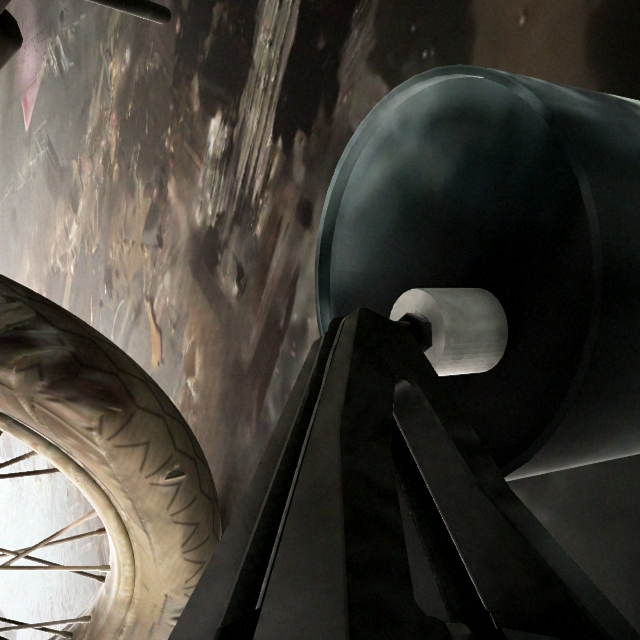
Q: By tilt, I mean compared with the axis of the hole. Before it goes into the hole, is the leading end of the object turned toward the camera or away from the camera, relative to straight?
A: away
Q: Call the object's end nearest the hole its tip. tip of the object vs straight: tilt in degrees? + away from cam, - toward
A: +12°
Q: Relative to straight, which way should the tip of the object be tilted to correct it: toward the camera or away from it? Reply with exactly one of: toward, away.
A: toward
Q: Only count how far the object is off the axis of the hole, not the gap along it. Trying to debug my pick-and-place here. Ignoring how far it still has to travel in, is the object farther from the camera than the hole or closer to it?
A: Closer
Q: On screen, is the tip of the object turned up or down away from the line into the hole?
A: down
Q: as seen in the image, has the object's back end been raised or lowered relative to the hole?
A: it's been raised.
